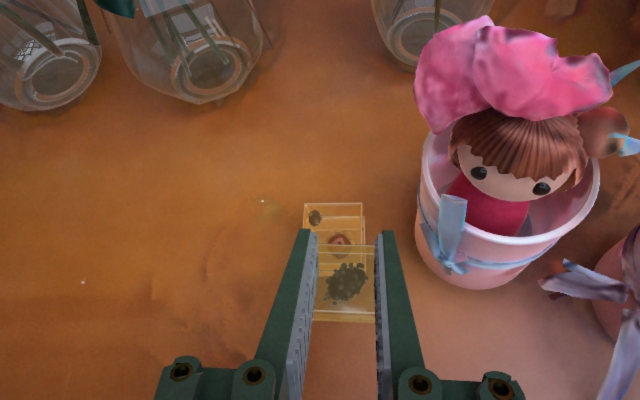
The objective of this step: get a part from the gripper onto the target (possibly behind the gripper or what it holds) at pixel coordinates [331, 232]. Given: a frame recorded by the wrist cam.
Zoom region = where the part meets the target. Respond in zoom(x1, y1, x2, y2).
zoom(180, 130, 450, 400)
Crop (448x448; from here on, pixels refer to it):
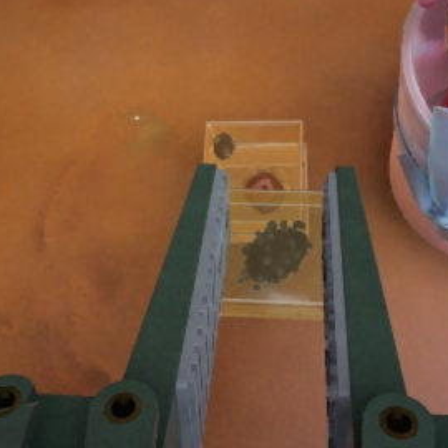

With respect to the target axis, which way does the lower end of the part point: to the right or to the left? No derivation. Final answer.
left

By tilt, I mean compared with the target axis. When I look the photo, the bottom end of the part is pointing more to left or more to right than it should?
left
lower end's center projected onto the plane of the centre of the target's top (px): (276, 261)
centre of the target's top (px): (252, 170)

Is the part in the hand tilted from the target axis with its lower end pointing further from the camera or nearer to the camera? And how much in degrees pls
0 degrees
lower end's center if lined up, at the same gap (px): (251, 167)
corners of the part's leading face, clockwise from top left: (225, 202), (330, 205), (330, 321), (218, 316)

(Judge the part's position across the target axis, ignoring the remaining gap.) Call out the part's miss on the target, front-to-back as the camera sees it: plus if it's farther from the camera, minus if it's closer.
-27.5 mm

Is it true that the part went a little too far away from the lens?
No
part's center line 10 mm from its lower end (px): (275, 250)

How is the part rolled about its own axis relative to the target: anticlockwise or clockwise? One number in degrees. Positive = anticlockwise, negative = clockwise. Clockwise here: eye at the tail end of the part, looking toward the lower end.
0

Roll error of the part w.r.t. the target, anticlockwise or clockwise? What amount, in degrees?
0 degrees
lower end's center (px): (275, 259)
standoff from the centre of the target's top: 2.0 mm
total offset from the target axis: 27.5 mm
